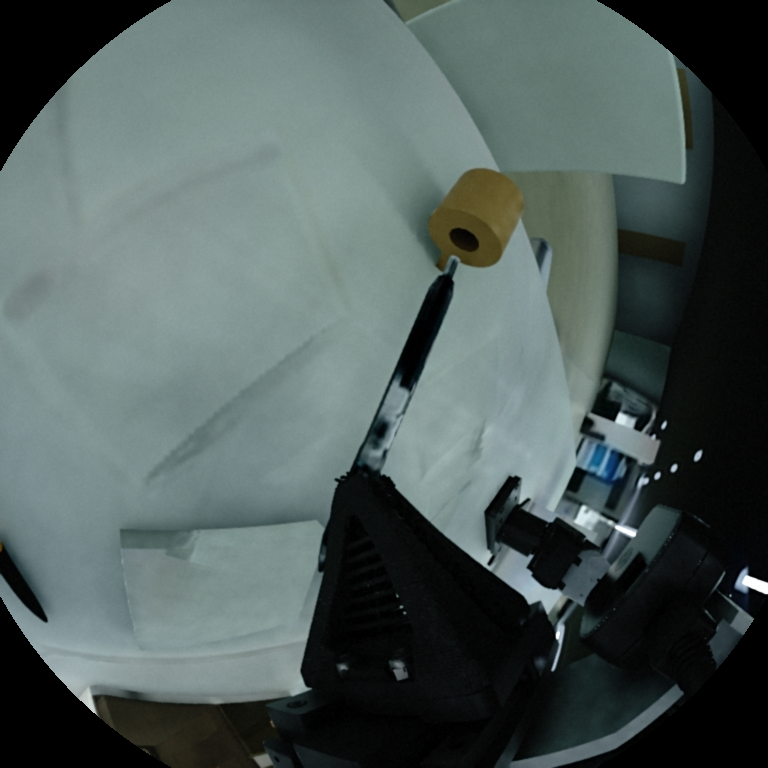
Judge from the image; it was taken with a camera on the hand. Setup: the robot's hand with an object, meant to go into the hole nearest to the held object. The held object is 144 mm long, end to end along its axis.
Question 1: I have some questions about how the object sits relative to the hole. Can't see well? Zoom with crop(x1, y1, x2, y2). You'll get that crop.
crop(390, 200, 510, 320)
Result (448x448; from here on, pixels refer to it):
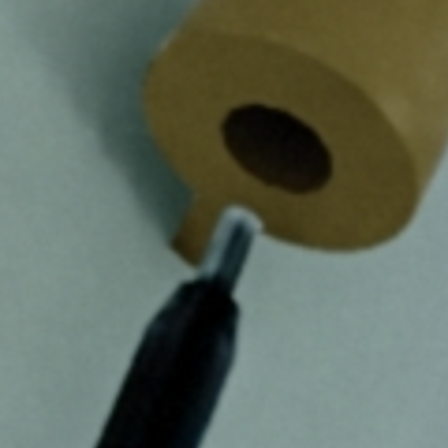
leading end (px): (241, 219)
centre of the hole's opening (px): (276, 150)
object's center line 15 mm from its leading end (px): (197, 326)
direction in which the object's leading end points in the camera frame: [0.39, -0.92, 0.07]

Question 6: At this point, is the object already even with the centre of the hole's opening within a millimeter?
no
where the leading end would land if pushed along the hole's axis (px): (276, 160)

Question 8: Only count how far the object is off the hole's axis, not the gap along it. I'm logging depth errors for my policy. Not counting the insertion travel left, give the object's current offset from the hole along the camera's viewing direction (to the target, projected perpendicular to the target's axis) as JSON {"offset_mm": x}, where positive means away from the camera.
{"offset_mm": 1.7}

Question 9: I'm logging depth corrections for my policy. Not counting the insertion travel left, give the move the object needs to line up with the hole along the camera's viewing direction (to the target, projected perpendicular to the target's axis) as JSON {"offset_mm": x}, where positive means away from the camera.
{"offset_mm": -1.7}

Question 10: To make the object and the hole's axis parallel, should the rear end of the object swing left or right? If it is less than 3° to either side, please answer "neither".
left

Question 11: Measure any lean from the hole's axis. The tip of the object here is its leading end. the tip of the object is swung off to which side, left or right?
left

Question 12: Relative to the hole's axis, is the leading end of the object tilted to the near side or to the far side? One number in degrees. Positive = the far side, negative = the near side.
-4
